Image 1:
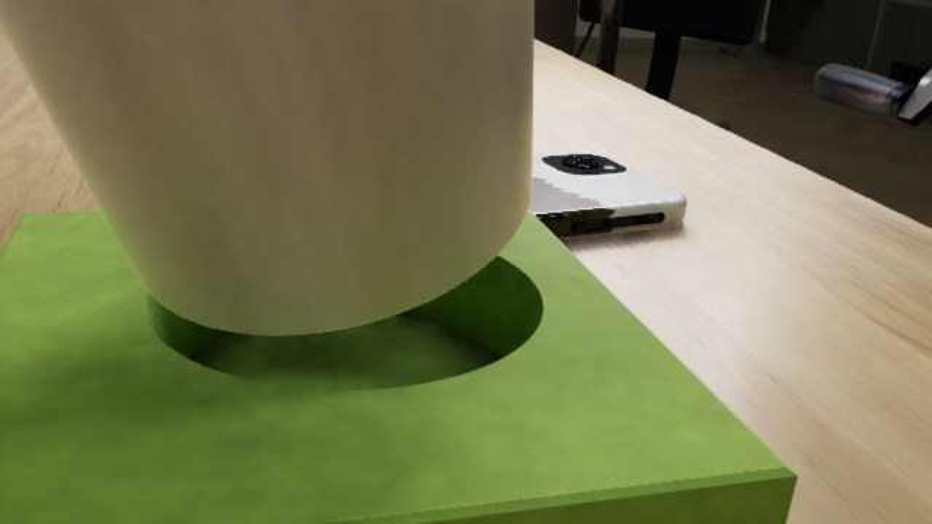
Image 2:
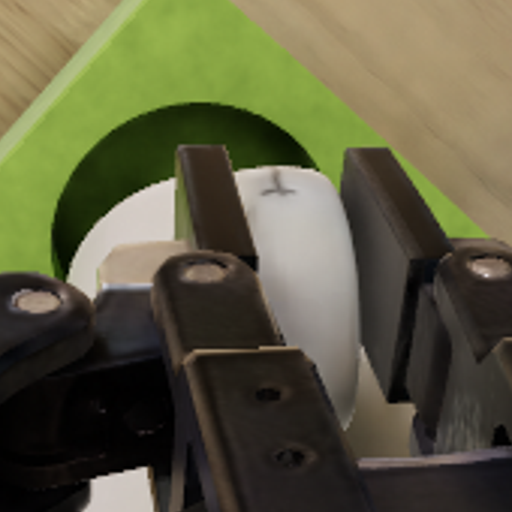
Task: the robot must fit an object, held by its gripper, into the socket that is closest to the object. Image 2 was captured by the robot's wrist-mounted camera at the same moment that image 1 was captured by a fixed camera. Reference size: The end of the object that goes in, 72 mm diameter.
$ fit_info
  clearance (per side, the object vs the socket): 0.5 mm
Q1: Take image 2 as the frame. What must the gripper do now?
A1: Swing the object's tail end 6.7 degrees right and 16.7 degrees closer to the camera, pivoting on its leading end. Move the object 6.4 mm closer to the camera. Then push it straight in.

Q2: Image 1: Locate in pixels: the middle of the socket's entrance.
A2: (350, 290)

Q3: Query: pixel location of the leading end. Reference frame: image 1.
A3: (336, 209)

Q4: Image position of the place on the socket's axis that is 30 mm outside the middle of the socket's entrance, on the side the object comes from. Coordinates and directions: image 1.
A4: (352, 134)

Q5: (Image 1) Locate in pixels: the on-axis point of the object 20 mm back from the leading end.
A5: (310, 105)

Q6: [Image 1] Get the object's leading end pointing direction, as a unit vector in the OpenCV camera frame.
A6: [0.12, 0.80, 0.59]

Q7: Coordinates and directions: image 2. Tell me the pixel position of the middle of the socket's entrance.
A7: (195, 244)

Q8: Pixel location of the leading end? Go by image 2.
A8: (209, 291)

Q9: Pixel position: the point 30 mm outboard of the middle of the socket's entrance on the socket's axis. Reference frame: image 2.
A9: (208, 283)

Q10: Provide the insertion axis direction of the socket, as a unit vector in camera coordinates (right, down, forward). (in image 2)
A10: [0.00, -0.12, 0.99]

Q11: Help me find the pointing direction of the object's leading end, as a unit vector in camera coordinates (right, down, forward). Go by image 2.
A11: [0.01, -0.42, 0.91]

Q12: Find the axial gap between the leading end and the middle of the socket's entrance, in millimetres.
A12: 18.2

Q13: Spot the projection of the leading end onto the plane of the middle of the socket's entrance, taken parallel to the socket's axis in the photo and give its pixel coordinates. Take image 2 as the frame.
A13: (201, 267)

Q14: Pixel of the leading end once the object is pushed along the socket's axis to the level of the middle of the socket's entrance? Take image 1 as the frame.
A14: (335, 303)
